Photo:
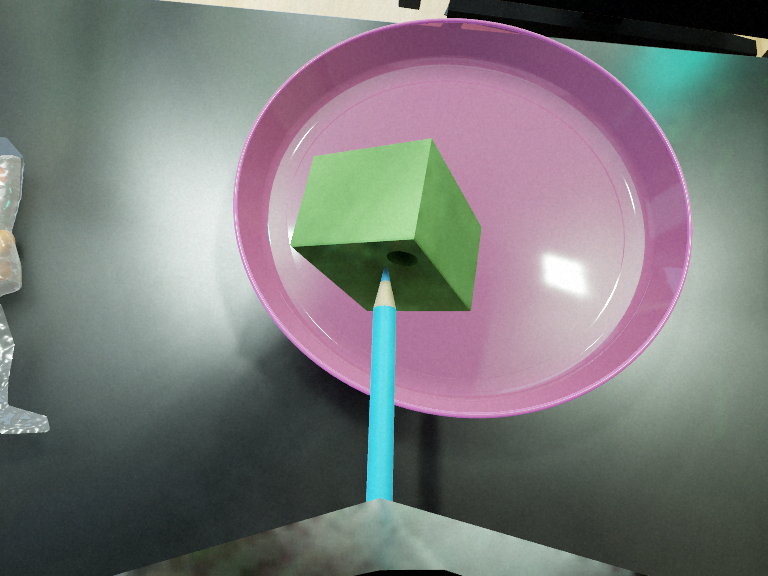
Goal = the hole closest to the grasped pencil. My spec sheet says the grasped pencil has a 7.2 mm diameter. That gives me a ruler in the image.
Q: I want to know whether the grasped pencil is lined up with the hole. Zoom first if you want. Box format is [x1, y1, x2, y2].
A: [310, 240, 440, 370]
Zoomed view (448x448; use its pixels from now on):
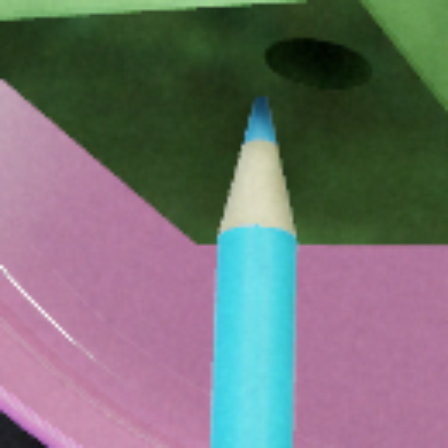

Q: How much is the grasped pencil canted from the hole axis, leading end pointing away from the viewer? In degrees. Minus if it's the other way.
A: 1.4

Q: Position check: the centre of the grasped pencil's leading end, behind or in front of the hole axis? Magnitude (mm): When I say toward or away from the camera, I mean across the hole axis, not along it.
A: 4.6 mm behind

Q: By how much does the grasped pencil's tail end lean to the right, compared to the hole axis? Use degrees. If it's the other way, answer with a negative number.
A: 8.6

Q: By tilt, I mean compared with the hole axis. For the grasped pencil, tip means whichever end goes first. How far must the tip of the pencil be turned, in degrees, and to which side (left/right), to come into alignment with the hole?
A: 8.6 degrees, right

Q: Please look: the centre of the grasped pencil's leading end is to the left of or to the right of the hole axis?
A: Left

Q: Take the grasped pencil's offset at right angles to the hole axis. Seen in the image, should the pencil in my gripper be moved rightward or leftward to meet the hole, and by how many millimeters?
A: Rightward, 4.7 mm
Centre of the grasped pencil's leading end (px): (261, 96)
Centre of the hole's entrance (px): (318, 64)
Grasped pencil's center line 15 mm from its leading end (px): (257, 245)
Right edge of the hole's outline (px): (372, 75)
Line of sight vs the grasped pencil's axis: 64.6°
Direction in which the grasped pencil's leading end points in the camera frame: [0.03, -0.92, 0.40]
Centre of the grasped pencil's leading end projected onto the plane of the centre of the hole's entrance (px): (265, 75)
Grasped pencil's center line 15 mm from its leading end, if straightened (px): (232, 243)
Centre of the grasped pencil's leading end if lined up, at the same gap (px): (314, 85)
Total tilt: 8.7°
